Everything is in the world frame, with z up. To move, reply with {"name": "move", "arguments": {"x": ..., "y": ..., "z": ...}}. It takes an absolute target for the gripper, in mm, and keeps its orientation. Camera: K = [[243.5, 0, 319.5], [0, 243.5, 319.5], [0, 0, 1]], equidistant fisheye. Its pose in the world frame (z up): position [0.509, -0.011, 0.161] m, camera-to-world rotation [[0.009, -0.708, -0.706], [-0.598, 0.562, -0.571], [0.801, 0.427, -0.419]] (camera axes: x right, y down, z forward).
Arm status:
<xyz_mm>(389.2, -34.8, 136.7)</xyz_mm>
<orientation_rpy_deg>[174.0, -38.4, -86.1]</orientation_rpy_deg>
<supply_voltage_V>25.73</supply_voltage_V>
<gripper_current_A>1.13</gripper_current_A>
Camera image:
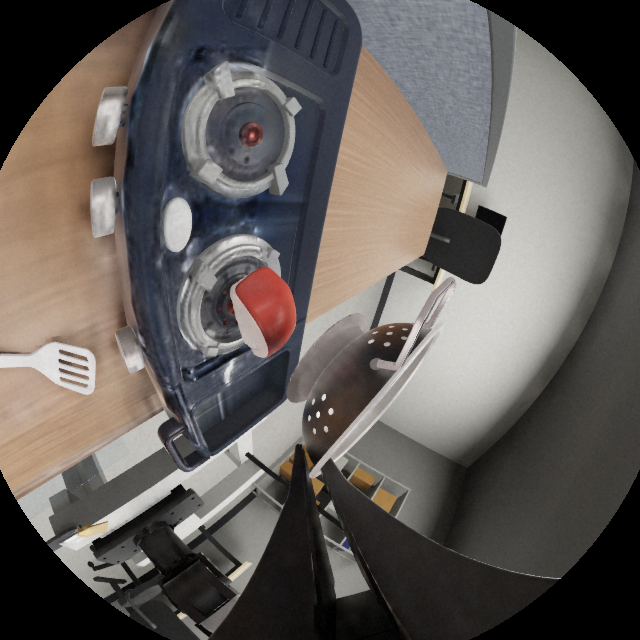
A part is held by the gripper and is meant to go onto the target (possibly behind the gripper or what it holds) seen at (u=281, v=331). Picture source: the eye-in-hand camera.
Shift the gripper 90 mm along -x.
{"name": "move", "arguments": {"x": 299.2, "y": -34.8, "z": 136.7}}
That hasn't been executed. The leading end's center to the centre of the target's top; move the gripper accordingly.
{"name": "move", "arguments": {"x": 396.1, "y": -30.7, "z": 107.1}}
